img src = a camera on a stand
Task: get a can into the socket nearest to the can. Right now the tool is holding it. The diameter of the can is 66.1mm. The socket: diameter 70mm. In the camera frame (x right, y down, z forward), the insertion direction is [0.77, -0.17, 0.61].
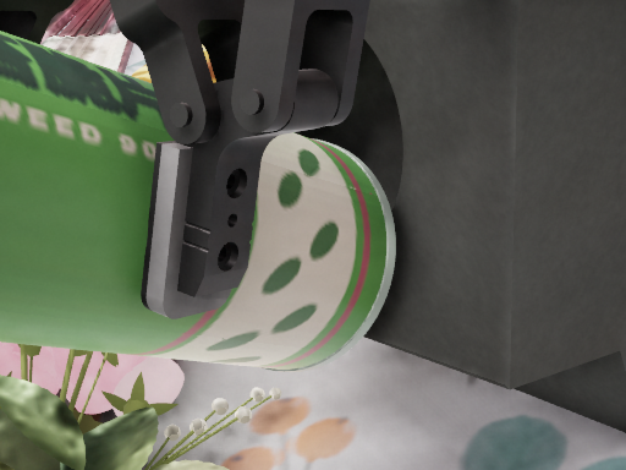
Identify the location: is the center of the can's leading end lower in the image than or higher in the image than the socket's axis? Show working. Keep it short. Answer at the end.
Leading end at [296, 255], socket at [319, 135]
Gap along the axis ≈ 15.6 mm
Pushed straight in, it lands at [337, 245]
Its miss has a component of 111.5 px down in the image
Scale that way ≈ 3.45 px/mm
Offset = 111.5 / 3.45 = 32.3 mm
Final answer: lower
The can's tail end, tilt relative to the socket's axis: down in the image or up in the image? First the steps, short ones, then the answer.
Leading end at [296, 255]
50 mm back along its center line: [182, 230]
If it were straight, that would be at [146, 289]
The difference has a component of 52.3 px up in the image
At about 3.89 px/mm, that's 52.3 / 3.89 = 13.4 mm
Its tail end leans asin(13.4 / 50) = 16° that way, so its leading end points down in the image
Final answer: up
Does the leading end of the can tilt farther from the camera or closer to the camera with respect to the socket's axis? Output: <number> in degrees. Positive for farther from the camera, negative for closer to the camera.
19
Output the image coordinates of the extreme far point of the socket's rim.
[250, 152]
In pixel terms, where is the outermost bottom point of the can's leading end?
[300, 371]
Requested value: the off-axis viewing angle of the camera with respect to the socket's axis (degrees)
51
